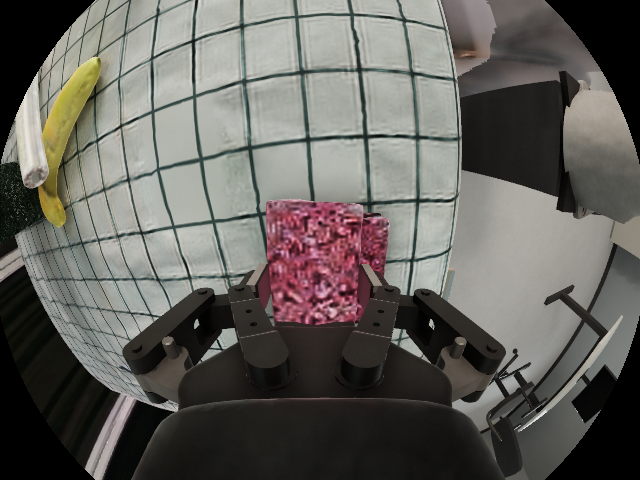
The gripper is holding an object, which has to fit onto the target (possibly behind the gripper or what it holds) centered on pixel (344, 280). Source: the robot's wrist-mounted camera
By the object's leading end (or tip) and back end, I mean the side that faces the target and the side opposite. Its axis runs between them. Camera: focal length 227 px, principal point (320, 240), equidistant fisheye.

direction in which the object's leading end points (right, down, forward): [-0.03, -0.25, 0.97]
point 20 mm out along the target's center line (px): (348, 296)
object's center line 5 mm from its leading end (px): (314, 276)
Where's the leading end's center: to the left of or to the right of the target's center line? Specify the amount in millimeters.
left, 20.8 mm
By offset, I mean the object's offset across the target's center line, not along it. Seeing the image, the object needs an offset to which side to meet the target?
The right
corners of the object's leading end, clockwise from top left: (266, 199), (362, 199), (353, 330), (275, 330)
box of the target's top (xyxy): [299, 218, 391, 327]
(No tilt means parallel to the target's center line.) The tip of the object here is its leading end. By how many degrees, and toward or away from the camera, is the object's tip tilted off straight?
8 degrees, away from the camera.
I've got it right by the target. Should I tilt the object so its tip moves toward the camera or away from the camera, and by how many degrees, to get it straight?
Tip toward the camera, 8°
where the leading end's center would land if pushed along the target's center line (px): (314, 267)
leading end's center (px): (314, 273)
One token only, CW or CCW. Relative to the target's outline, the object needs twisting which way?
CCW
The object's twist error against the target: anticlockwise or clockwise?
The twist error is clockwise.
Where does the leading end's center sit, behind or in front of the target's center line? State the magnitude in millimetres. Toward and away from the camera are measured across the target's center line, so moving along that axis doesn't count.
in front, 14.1 mm
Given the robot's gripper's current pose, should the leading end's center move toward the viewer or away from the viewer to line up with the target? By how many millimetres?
away, 14.1 mm
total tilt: 8°
